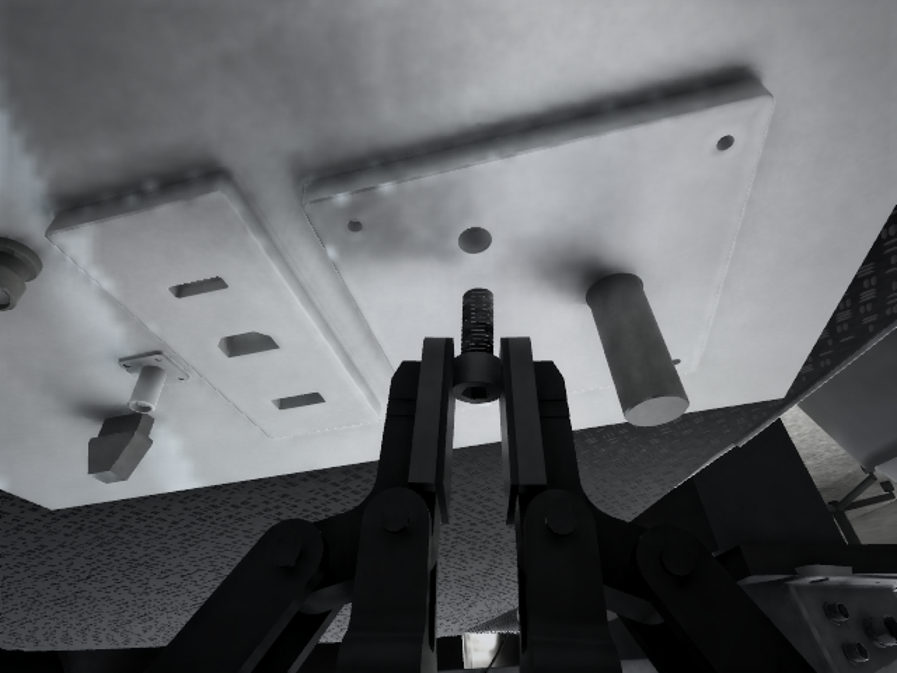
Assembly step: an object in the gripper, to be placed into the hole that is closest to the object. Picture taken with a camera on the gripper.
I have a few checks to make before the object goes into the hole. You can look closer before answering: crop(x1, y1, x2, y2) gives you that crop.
crop(380, 170, 610, 400)
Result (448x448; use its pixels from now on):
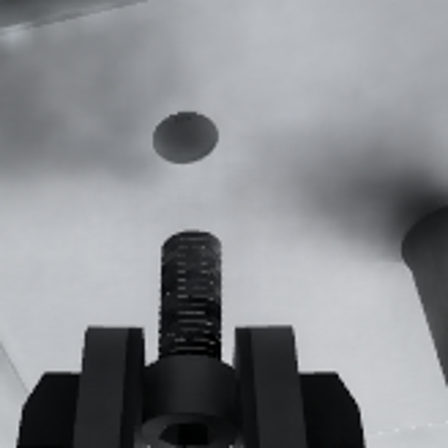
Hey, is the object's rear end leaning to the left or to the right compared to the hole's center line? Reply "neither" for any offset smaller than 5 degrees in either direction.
left
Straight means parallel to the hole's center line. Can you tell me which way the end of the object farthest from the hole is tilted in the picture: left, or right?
Left
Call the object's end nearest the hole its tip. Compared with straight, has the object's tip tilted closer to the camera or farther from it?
Closer to the camera.
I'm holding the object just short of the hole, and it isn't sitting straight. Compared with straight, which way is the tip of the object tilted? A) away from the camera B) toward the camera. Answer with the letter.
B
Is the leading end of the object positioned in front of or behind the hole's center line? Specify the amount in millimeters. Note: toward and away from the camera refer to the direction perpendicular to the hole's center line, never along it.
behind, 9 mm
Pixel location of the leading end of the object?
(191, 247)
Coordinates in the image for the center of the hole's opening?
(185, 139)
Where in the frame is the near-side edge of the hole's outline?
(181, 113)
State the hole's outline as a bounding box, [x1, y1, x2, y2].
[152, 113, 217, 163]
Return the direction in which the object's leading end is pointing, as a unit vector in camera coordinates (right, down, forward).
[0.04, -0.85, 0.52]
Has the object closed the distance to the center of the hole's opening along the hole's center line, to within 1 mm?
no
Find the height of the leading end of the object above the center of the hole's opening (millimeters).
12 mm
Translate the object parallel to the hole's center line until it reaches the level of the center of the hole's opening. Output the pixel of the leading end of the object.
(183, 185)
